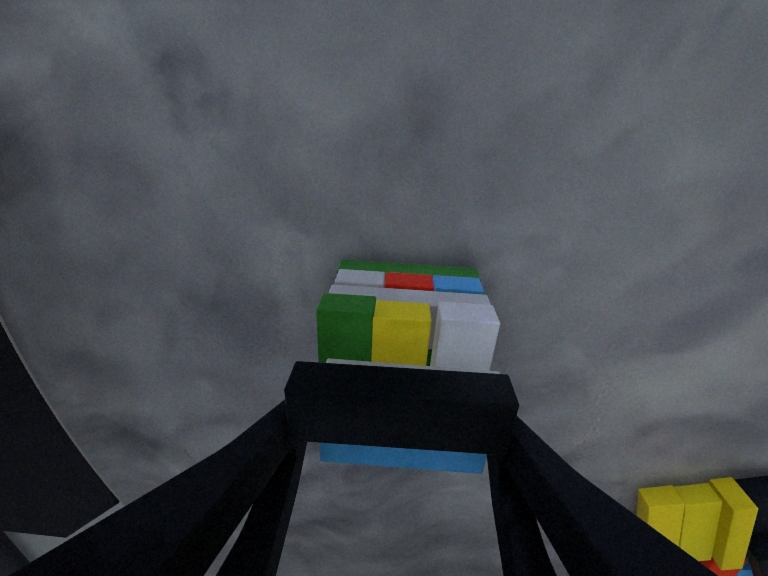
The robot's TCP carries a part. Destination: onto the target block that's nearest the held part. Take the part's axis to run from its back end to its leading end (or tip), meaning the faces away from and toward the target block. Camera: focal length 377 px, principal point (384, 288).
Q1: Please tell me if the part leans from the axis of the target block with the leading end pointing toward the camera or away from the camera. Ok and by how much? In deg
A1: toward, 0.1°

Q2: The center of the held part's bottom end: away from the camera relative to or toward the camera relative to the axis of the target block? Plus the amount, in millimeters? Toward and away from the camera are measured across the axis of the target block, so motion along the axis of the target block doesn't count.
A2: away, 3.0 mm

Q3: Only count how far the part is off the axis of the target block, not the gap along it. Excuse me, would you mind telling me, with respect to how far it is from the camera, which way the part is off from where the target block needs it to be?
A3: Too far from the camera

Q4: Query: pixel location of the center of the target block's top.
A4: (400, 342)

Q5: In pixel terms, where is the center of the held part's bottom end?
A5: (399, 392)

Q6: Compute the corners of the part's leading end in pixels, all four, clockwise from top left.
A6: (295, 359), (509, 373), (497, 422), (299, 409)

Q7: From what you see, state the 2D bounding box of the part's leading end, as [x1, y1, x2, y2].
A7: [295, 359, 509, 422]

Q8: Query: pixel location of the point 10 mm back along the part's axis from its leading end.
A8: (398, 423)

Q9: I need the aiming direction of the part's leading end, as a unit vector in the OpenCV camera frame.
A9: [0.05, -0.46, 0.89]

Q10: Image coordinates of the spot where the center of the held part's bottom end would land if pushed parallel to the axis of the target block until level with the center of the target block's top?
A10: (400, 350)

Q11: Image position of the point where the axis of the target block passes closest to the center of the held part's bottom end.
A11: (399, 383)

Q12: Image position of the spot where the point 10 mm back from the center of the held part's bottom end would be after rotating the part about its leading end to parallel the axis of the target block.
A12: (398, 423)
